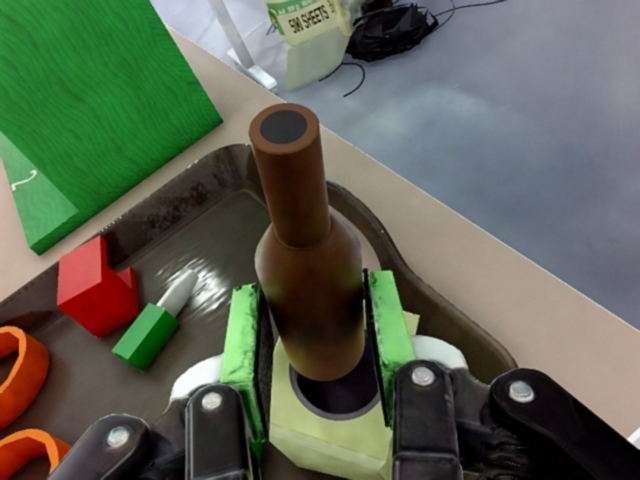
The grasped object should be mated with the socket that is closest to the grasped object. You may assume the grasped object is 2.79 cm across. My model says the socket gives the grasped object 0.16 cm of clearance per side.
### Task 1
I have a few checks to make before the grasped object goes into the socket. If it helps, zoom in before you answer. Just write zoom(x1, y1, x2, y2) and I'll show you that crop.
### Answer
zoom(180, 170, 490, 480)
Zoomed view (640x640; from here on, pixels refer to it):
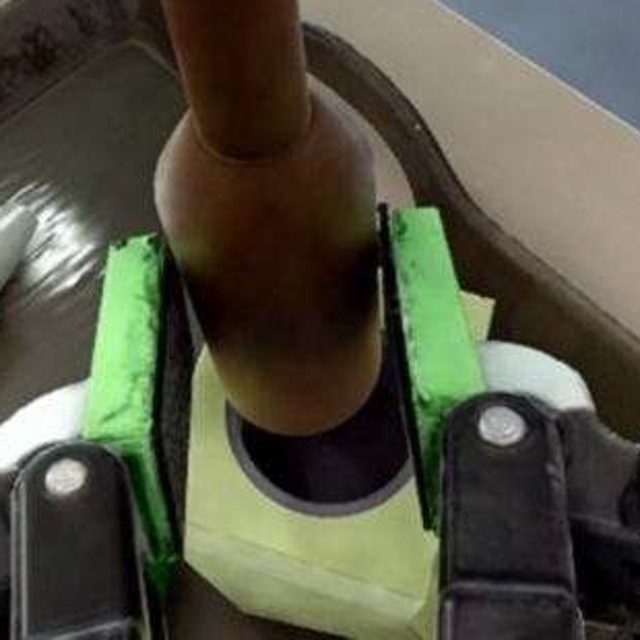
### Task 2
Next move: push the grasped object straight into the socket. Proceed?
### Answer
No. Swing the grasped object's tail end 5.0° right and 4.0° toward the camera, pivoting on its leading end. Shift the grasped object 5.7 mm right and 7.1 mm toward the camera. Then guide it straight in.
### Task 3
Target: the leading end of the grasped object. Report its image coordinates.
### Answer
[298, 355]
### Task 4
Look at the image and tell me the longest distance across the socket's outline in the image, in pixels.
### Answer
183 px
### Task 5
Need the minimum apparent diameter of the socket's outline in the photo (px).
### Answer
179 px
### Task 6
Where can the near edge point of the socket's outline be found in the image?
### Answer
[322, 504]
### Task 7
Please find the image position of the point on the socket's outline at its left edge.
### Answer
[237, 403]
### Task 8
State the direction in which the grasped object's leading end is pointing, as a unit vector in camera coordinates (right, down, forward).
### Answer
[0.08, 0.55, 0.83]
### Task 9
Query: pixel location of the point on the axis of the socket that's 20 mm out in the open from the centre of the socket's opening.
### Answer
[332, 375]
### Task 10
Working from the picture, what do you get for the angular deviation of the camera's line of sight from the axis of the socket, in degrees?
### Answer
15.6°
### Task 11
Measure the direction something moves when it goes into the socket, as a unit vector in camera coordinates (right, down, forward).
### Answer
[0.00, 0.49, 0.87]
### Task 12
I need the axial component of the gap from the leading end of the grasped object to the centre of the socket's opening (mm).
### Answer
6.5 mm
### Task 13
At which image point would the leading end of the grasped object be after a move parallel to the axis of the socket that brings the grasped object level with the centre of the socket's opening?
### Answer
[298, 367]
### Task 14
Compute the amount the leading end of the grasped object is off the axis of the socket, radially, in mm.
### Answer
9.1 mm
